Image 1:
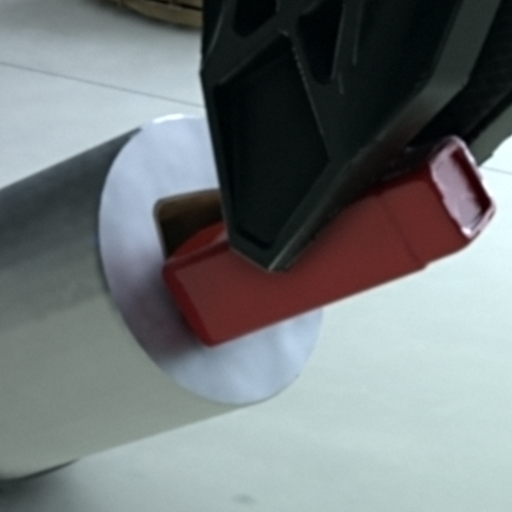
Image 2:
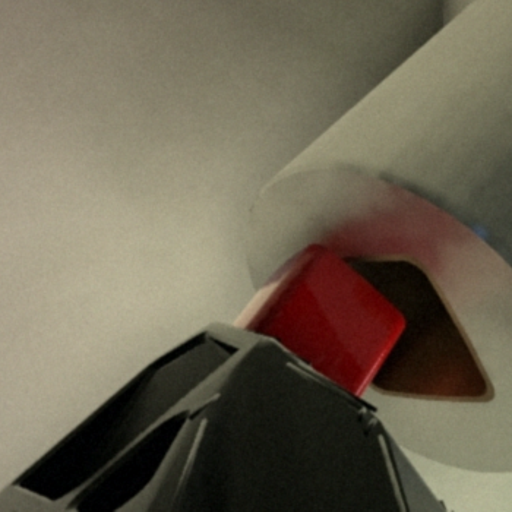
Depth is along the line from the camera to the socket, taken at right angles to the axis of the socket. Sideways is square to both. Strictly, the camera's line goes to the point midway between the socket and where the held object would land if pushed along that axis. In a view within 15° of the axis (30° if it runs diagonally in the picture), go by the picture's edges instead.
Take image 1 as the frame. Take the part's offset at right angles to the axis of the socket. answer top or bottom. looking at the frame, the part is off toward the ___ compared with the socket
bottom
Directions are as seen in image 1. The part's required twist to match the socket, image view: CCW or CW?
CW
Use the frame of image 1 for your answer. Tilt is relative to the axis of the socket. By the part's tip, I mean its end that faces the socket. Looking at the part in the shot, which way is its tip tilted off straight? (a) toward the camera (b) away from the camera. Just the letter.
a
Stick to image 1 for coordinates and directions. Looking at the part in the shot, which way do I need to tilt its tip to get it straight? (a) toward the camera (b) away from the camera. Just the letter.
b
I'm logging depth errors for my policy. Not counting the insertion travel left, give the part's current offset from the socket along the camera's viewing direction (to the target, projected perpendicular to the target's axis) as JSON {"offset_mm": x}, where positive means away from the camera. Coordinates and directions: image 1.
{"offset_mm": -4.8}
